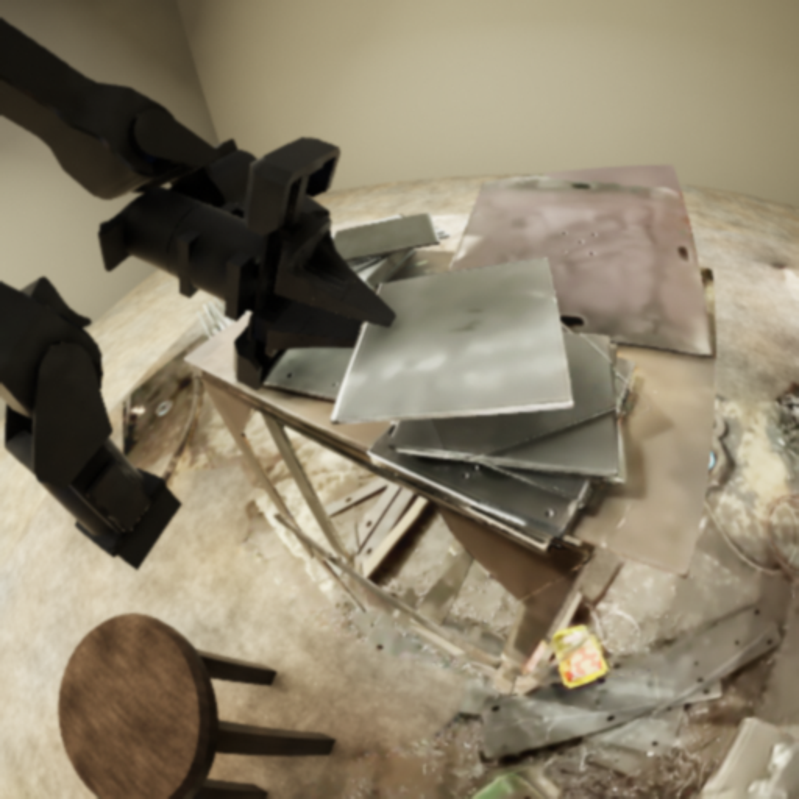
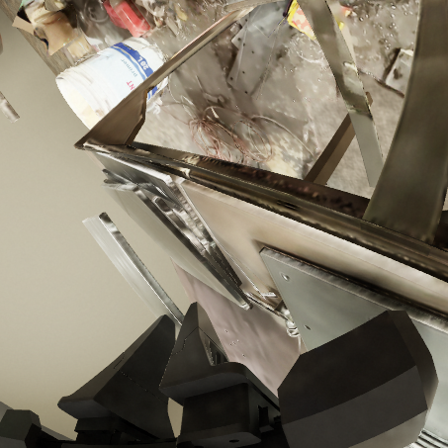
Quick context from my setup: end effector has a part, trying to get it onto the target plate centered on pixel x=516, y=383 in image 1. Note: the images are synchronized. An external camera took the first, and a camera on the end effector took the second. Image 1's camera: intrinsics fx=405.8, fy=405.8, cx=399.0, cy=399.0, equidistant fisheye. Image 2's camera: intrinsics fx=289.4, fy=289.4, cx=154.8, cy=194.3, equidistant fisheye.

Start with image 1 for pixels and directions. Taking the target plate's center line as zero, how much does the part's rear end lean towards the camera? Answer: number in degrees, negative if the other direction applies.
+8.3

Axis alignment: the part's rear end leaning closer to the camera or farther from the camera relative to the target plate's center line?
closer

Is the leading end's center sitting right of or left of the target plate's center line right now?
left

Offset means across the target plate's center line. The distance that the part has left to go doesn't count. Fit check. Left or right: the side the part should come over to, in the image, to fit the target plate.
Right

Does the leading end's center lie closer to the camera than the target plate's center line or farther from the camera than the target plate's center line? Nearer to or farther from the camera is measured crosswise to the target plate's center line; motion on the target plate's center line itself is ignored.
farther

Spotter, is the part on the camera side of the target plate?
No

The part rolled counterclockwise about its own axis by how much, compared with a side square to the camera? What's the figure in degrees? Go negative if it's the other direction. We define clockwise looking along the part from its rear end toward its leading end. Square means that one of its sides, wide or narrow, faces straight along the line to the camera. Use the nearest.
-15.4

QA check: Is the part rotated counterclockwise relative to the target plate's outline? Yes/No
Yes

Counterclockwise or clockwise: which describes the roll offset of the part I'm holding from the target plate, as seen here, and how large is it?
Counterclockwise, 7.9°.

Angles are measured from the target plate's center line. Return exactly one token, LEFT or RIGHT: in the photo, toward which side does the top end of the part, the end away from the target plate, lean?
LEFT

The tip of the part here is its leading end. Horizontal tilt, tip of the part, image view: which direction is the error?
Right

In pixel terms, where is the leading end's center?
(453, 332)

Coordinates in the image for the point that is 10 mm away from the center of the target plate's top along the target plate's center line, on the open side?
(515, 370)

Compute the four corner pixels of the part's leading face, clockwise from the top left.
(377, 288), (548, 262), (573, 408), (332, 425)

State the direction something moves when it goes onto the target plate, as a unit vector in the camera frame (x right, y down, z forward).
[0.20, 0.74, 0.64]

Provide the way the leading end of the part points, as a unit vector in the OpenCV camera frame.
[0.32, 0.63, 0.71]

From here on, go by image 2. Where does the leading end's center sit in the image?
(145, 286)

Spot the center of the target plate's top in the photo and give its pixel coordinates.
(163, 241)

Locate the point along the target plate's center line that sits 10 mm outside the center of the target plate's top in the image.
(155, 250)

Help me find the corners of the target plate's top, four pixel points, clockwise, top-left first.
(99, 185), (133, 188), (247, 311), (179, 267)

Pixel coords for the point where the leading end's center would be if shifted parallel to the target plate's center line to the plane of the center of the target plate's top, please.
(180, 250)

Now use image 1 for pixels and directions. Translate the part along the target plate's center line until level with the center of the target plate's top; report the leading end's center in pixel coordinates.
(460, 380)
